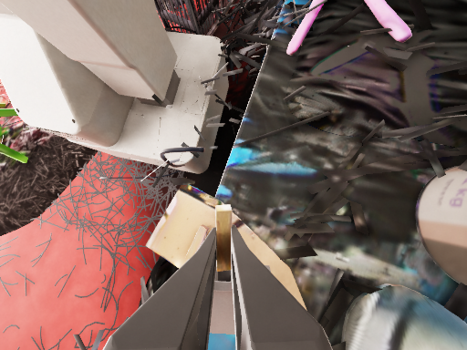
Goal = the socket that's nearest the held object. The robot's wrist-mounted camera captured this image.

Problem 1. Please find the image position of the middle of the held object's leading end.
(223, 265)
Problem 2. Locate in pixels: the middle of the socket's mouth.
(223, 274)
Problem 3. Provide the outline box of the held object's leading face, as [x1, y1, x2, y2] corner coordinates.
[216, 260, 231, 271]
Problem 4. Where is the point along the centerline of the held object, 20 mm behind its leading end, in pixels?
(223, 242)
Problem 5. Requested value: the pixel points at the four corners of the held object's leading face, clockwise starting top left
(216, 261), (229, 260), (231, 270), (216, 271)
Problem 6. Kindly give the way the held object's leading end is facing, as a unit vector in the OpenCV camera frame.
[-0.01, 0.98, 0.19]
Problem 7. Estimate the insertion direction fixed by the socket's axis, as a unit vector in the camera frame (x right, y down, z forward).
[-0.03, 0.95, 0.30]
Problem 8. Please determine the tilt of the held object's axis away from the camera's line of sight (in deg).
47
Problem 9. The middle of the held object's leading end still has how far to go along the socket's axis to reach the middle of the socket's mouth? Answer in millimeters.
11.2 mm
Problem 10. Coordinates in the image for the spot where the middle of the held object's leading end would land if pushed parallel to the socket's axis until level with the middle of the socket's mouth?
(223, 276)
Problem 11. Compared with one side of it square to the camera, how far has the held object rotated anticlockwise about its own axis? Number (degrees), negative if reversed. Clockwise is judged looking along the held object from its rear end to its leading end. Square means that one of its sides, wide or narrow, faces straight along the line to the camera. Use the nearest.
+5
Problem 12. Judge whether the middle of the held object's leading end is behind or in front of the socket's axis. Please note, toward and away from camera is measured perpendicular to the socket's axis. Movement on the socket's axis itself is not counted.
In front
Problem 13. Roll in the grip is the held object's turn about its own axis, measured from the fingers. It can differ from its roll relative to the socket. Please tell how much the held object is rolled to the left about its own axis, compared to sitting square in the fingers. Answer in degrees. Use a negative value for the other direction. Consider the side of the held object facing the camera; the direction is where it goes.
-6
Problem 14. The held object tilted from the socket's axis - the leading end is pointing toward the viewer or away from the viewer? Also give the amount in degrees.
6° toward
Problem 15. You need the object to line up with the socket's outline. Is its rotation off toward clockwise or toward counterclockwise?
It's off toward counterclockwise.
